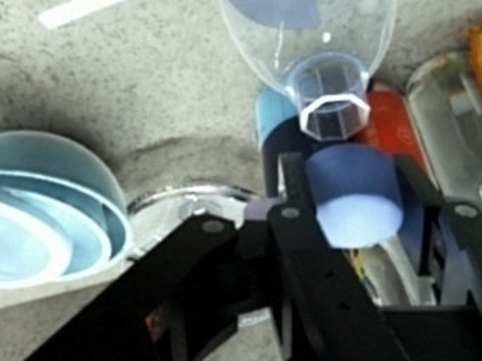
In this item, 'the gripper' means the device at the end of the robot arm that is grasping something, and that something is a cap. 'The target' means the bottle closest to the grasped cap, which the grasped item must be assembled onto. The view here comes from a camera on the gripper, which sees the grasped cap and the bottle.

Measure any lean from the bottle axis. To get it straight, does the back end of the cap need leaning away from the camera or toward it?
Away from the camera

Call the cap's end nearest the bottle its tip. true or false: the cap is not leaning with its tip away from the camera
false

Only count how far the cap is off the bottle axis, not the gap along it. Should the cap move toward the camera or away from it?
toward

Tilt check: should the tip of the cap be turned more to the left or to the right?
left

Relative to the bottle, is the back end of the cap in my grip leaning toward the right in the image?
No
